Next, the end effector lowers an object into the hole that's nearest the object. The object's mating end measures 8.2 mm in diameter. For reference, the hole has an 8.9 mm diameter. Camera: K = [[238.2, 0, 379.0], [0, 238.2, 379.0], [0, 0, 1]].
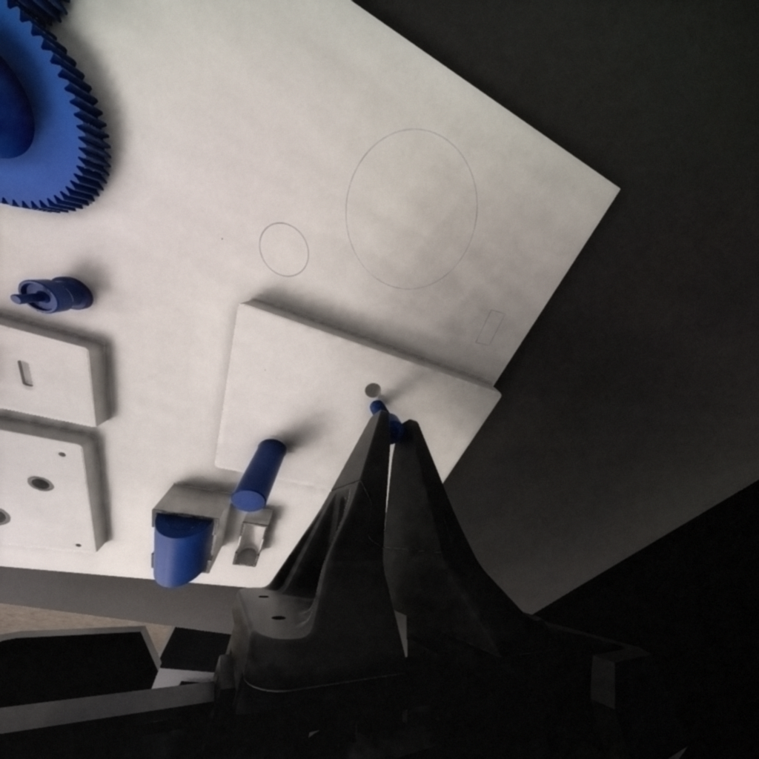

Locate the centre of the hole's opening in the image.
(373, 390)
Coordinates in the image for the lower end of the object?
(376, 406)
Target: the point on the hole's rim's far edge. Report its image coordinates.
(374, 397)
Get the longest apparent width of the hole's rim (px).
16 px
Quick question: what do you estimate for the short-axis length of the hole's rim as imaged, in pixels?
14 px
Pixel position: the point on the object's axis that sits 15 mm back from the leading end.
(383, 418)
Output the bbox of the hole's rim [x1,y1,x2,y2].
[365, 383, 381, 397]
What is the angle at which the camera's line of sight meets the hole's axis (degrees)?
28.5 degrees
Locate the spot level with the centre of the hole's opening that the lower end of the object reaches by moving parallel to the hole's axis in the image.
(376, 403)
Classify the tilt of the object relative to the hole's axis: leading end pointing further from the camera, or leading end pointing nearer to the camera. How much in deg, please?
further, 4.2 degrees
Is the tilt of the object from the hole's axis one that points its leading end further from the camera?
yes
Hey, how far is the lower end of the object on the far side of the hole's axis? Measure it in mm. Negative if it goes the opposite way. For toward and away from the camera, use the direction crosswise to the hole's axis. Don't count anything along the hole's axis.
9
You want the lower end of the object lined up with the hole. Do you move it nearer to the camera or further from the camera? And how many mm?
nearer, 9 mm
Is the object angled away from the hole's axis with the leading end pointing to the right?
no
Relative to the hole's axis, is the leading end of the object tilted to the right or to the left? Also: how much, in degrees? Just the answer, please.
left, 10.6 degrees
